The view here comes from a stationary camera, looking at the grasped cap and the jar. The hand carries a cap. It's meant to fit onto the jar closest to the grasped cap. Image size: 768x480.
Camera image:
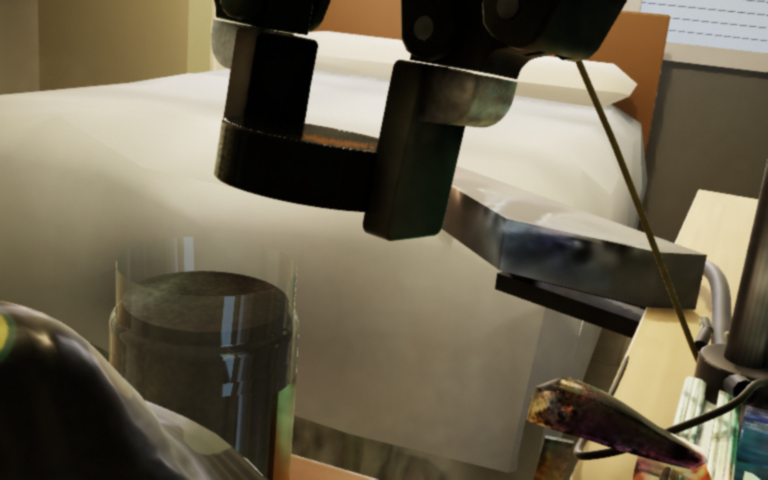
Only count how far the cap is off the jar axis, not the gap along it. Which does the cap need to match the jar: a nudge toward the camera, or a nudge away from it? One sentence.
It needs a nudge toward the camera.
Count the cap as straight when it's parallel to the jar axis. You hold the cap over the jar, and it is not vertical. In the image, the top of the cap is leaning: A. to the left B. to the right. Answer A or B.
B
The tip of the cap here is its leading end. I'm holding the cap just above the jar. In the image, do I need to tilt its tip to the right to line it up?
Yes
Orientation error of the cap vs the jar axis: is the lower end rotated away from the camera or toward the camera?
toward
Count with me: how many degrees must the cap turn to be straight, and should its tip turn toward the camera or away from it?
5 degrees, away from the camera.
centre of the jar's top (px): x=207, y=298
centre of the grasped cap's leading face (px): x=310, y=189
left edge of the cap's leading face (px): x=213, y=173
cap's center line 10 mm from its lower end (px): x=317, y=146
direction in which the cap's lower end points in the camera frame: [-0.18, 0.96, 0.20]
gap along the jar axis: 24 mm
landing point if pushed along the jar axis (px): x=303, y=285
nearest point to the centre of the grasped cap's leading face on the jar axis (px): x=210, y=196
